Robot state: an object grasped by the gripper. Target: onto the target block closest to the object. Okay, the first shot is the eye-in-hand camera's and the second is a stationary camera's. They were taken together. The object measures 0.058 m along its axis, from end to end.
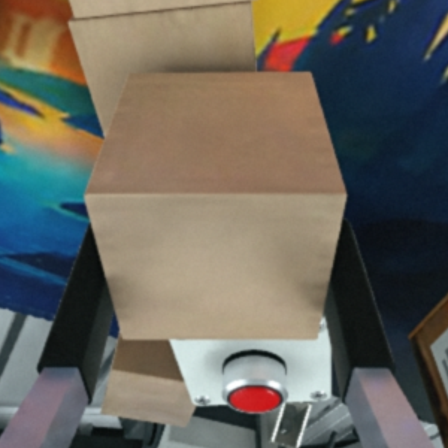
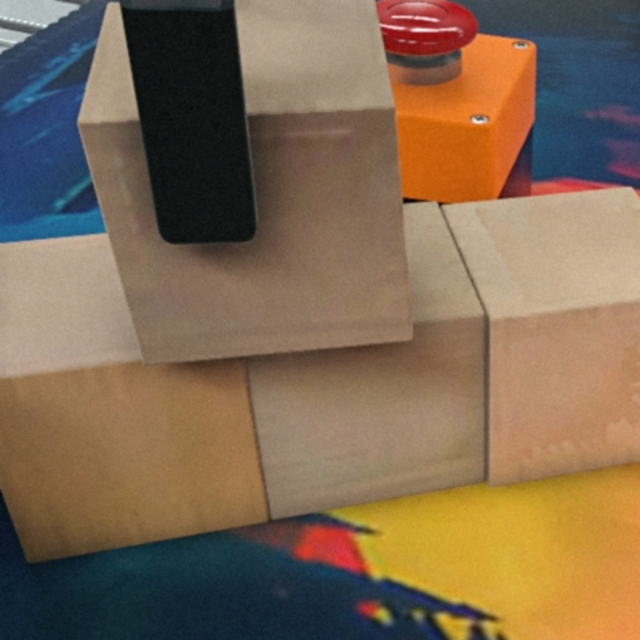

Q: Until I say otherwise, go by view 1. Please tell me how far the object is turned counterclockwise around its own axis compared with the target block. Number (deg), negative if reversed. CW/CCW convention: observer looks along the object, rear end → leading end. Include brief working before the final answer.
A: Across its leading end, its midline runs from [139, 146] to [302, 145]
Matched to the target block, that would run from [140, 152] to [303, 138]
So it's rolled about 6° clockwise
So: -6

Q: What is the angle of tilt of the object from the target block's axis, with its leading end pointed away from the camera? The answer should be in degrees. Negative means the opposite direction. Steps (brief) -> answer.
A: If it were straight, the object would be seen about 35° from end-on
It's seen about 36° from end-on
Its rear end leans 36 - 35 = 1° farther from the camera, so its leading end points closer to the camera
So: -1

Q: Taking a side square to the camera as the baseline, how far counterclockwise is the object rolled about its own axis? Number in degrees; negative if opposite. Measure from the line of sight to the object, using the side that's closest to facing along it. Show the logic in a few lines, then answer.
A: Across its leading end, its midline runs from [139, 146] to [302, 145]
Square to the camera, that would run from [138, 143] to [302, 147]
So it's rolled about 2° counterclockwise
So: 2

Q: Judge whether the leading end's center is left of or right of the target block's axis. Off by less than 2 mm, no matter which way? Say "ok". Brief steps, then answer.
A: Leading end at [220, 145], target block at [173, 95]
Gap along the axis ≈ 6.8 mm
Pushed straight on, it lands at [221, 135]
Its miss has a component of 52.7 px right
Scale that way ≈ 2.79 px/mm
Offset = 52.7 / 2.79 = 18.9 mm
So: right

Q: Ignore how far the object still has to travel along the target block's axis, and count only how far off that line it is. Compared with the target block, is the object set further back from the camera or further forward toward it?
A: Further back

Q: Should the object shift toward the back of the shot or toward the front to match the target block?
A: Toward the front
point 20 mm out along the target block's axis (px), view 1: [166, 125]
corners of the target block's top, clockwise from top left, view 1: [65, 20], [251, 1], [263, 156], [113, 167]
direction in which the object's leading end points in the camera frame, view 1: [0.01, -0.62, 0.78]
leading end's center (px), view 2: [280, 281]
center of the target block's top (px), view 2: [349, 265]
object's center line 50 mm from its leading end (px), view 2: [248, 88]
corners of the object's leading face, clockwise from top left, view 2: [160, 226], [392, 211], [413, 342], [142, 367]
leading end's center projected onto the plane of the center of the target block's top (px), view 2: [283, 304]
